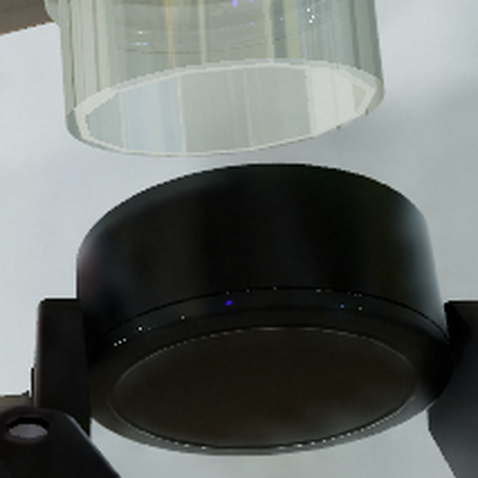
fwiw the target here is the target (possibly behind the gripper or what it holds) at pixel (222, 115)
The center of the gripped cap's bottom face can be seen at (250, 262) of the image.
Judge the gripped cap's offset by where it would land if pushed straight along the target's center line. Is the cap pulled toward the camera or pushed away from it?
pulled

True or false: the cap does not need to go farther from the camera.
False

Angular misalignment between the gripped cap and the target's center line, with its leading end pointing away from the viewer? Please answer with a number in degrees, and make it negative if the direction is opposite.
21
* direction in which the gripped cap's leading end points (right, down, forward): [0.00, -0.87, 0.49]
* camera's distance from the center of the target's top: 18.5 cm
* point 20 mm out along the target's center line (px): (233, 236)

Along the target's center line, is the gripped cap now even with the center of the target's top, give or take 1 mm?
no
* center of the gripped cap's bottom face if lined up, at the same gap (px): (236, 266)
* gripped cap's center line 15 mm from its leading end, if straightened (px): (259, 358)
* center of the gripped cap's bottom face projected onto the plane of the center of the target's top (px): (236, 109)
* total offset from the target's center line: 3.0 mm
